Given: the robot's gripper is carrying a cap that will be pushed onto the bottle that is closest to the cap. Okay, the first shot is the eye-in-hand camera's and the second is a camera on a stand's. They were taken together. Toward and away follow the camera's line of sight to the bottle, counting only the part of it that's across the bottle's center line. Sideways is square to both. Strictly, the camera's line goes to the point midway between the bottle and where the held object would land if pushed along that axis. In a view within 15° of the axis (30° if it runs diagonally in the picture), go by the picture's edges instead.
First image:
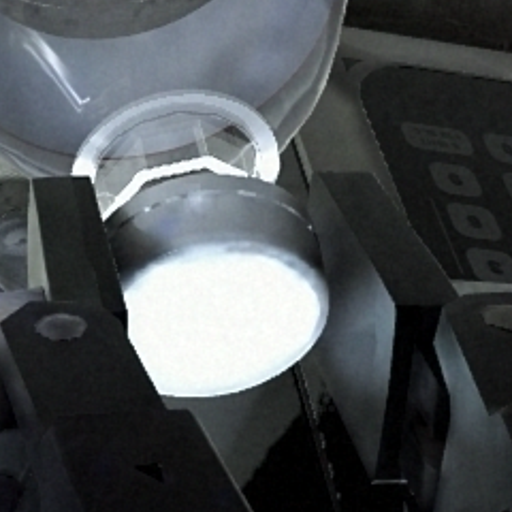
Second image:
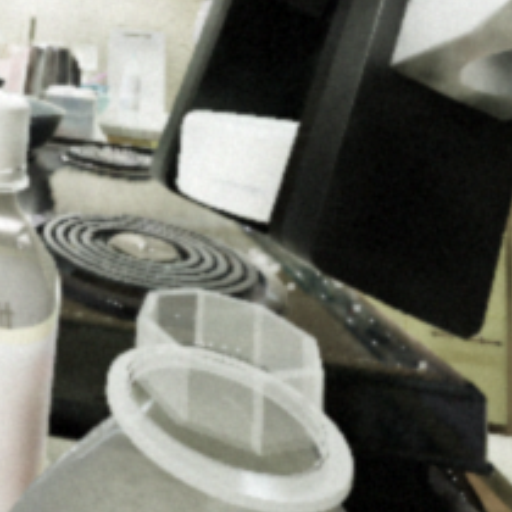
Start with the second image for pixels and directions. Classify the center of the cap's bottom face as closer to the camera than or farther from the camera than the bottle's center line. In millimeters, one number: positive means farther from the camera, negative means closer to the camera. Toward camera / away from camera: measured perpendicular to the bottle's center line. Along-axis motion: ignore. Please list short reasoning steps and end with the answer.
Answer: The second image: leading end at [281, 207], bottle at [226, 327]
The first image: leading end at [198, 258], bottle at [185, 223]
Let g be the gap along the axis, d the offset away from the second image's camera, and s the offset to the right in the second image
s ≈ 6.2 mm
In the second image it looks 16.4 mm out along the axis: 0.93 g + 0.38 d - 0.01 s = 16.4
In the first image it looks 4.5 mm out along the axis: 0.7 g - 0.53 d - 0.48 s = 4.5
Solving: g = 15.2 mm, d = 6.0 mm
Answer: 6.0
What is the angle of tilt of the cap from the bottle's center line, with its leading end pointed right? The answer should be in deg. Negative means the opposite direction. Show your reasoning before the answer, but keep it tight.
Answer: Leading end at [281, 207]
10 mm back along its center line: [284, 135]
If it were straight, that would be at [284, 135]
The difference has a component of 0.4 px left
At about 7.94 px/mm, that's 0.4 / 7.94 = 0.1 mm
Its back end leans asin(0.1 / 10) = 1° that way, so its leading end points right
Answer: 1
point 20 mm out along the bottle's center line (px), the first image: [211, 332]
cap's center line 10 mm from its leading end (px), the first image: [211, 317]
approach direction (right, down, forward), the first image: [-0.02, -0.72, 0.70]
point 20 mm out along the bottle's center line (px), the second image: [233, 172]
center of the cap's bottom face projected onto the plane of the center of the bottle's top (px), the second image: [277, 323]
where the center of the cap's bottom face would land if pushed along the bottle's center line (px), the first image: [178, 176]
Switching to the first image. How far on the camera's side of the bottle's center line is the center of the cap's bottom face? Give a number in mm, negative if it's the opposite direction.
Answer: 8.7
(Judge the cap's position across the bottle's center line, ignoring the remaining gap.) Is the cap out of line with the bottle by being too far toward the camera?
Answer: Yes
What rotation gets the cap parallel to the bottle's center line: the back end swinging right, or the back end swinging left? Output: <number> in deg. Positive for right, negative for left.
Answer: 1
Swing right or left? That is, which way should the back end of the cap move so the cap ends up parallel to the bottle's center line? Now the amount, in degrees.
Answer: right, 1 deg
